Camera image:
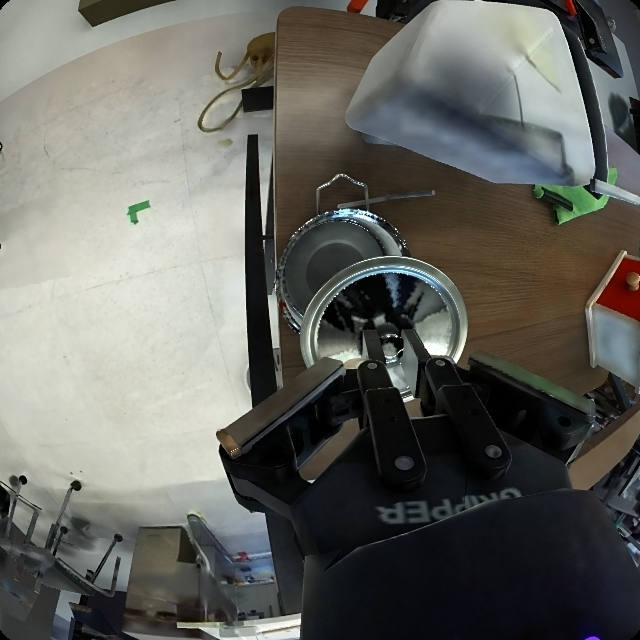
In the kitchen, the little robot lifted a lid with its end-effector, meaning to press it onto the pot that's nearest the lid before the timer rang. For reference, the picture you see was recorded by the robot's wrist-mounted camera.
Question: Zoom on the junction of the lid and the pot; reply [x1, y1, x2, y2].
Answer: [150, 160, 470, 480]
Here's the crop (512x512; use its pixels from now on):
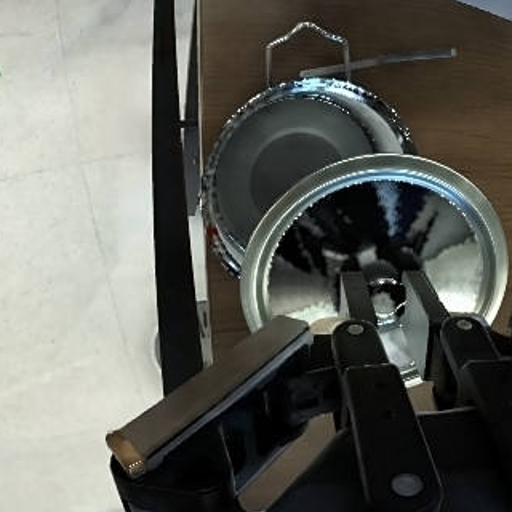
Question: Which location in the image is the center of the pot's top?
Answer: x=318, y=196
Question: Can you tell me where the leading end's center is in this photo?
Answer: x=378, y=286
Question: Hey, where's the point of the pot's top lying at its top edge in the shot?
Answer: x=320, y=77
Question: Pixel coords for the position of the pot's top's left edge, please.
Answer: x=199, y=202
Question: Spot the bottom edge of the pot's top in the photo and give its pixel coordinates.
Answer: x=314, y=304
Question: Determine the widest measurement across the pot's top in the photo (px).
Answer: 231
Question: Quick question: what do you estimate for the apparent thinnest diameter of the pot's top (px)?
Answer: 215
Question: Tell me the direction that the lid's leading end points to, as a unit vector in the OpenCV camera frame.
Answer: [0.02, -0.44, 0.90]
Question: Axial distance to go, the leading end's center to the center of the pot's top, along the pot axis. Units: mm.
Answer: 45.3 mm
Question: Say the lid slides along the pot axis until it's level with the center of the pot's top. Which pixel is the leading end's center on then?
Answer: x=336, y=246
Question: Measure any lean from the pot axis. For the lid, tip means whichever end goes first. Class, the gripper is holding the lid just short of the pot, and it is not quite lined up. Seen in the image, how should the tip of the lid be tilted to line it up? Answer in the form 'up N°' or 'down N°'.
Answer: down 6°
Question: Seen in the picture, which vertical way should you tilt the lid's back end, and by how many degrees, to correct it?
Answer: Up, 6°
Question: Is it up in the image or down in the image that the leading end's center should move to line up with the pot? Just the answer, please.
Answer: up
